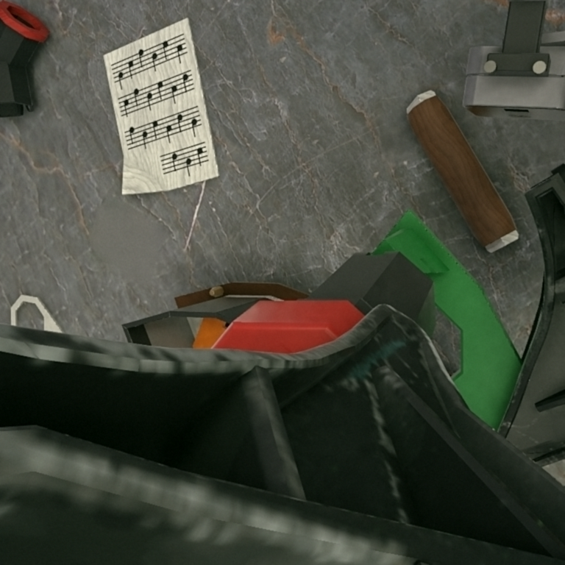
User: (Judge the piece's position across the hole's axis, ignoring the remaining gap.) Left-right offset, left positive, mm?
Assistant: 1.7 mm
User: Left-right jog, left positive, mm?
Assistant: -1.7 mm
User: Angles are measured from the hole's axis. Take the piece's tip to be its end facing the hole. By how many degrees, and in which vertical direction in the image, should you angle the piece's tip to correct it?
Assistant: 9° down
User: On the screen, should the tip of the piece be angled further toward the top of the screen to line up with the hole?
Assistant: No
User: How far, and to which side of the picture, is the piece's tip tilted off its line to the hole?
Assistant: 5° to the left
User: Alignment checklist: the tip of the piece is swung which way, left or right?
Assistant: left
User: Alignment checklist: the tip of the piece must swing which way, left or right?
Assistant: right
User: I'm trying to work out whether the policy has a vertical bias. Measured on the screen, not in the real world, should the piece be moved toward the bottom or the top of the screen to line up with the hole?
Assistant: Bottom
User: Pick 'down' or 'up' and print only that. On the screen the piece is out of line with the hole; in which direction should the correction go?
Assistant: down
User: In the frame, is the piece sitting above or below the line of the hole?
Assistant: Above
